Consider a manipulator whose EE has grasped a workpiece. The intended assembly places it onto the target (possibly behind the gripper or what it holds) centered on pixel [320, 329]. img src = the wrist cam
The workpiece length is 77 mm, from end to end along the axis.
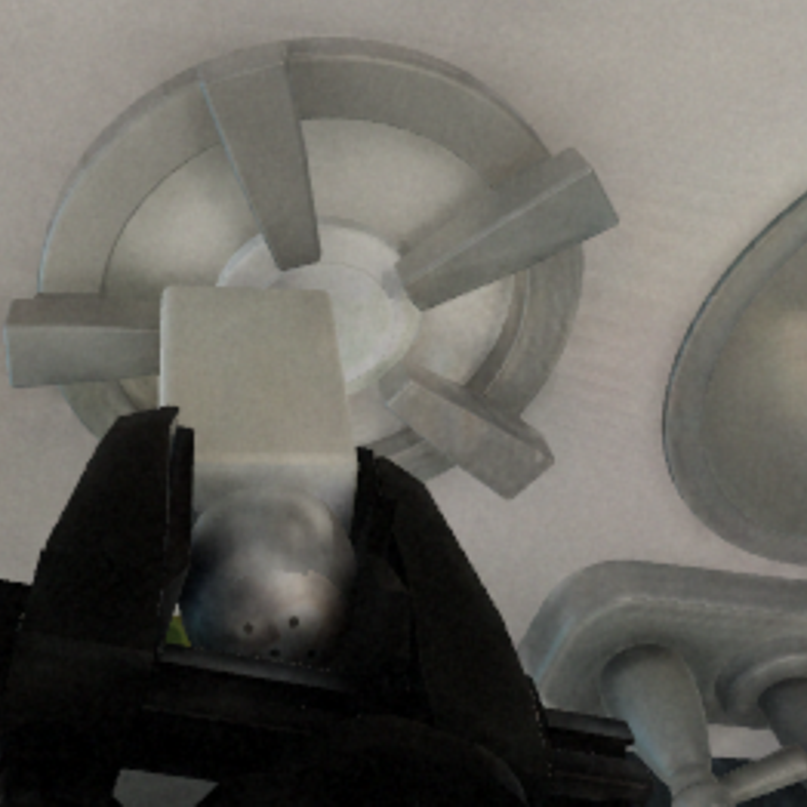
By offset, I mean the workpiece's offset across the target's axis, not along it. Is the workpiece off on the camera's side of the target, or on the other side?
the camera's side
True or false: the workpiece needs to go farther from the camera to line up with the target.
True
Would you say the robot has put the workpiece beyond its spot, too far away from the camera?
No
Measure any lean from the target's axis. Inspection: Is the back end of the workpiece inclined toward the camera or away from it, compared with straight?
The back end is inclined 9° toward the camera.
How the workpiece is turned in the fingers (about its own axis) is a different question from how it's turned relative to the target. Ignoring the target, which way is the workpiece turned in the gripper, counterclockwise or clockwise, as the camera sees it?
It's turned counterclockwise in the gripper.
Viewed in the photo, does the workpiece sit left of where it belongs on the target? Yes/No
Yes
